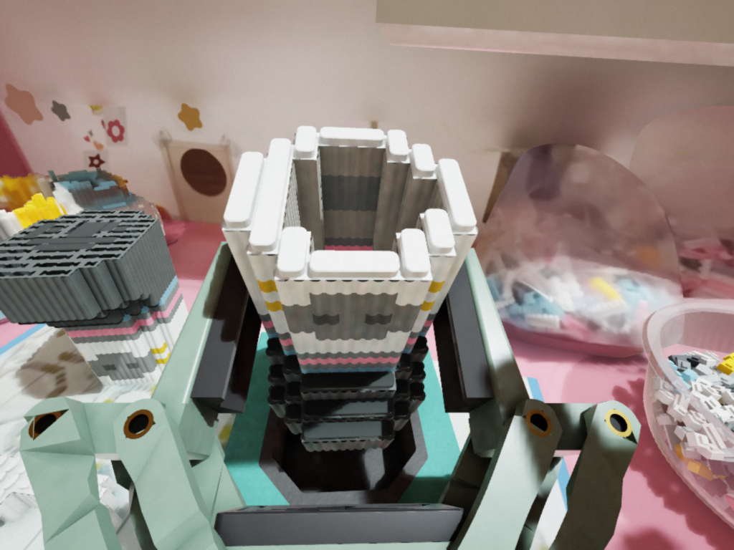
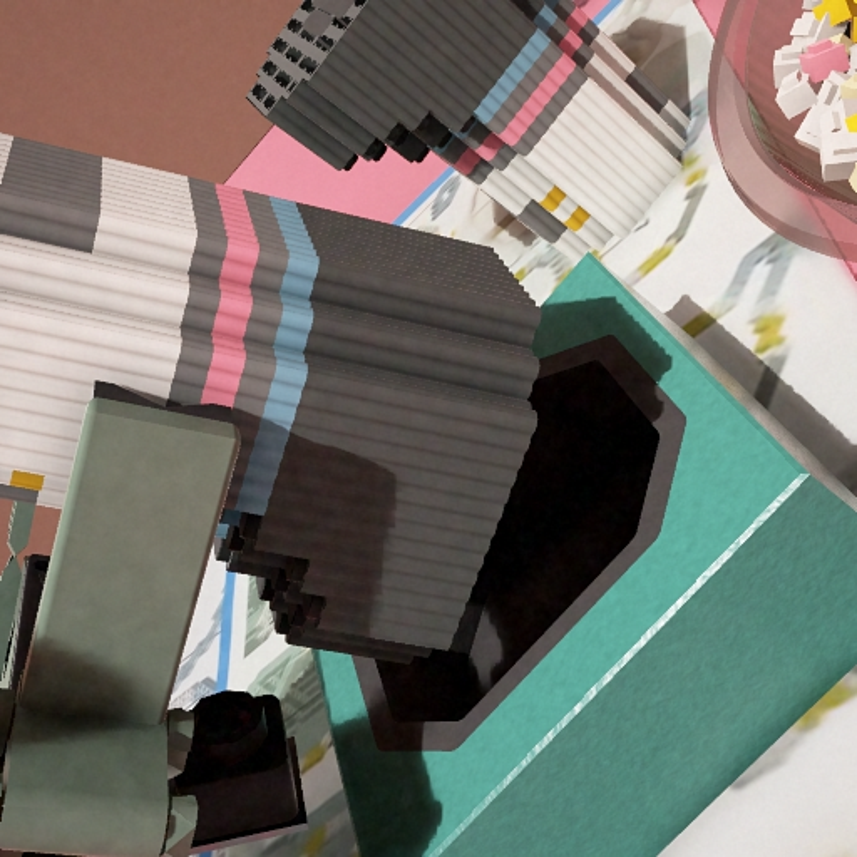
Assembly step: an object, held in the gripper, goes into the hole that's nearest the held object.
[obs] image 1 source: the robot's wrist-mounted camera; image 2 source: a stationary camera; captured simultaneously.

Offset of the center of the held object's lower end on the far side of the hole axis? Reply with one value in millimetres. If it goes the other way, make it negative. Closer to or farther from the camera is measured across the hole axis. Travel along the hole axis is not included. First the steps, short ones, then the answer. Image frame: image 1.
Image 1: leading end at (346, 362), hole at (344, 404)
Image 2: leading end at (450, 455), hole at (498, 536)
Let g be the gap along the axis, d the offset away from image 1's camera, and s the offset to the right in image 1
s ≈ 0.4 mm
In image 1 it looks 19.5 mm out along the axis: 0.56 g + 0.83 d = 19.5
In image 2 it looks 16.6 mm out along the axis: 0.84 g - 0.18 d - 0.51 s = 16.6
Solving: g = 21.9 mm, d = 8.7 mm
Answer: +8.7
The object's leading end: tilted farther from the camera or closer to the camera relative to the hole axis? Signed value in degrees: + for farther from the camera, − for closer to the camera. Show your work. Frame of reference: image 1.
If it were straight, the object would be seen about 41° from end-on
It's seen about 18° from end-on
Its tail end leans 41 - 18 = 23° closer to the camera, so its leading end points farther from the camera
Answer: +23
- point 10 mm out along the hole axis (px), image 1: (345, 392)
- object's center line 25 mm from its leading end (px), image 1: (347, 344)
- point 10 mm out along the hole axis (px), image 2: (463, 514)
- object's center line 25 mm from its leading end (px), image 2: (329, 432)
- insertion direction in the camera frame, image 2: [0.74, 0.50, 0.46]
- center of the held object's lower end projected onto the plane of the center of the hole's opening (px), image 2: (527, 507)
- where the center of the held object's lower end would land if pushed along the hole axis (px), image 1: (346, 389)
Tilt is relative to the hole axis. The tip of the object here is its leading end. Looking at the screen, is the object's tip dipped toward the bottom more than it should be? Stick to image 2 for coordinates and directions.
No
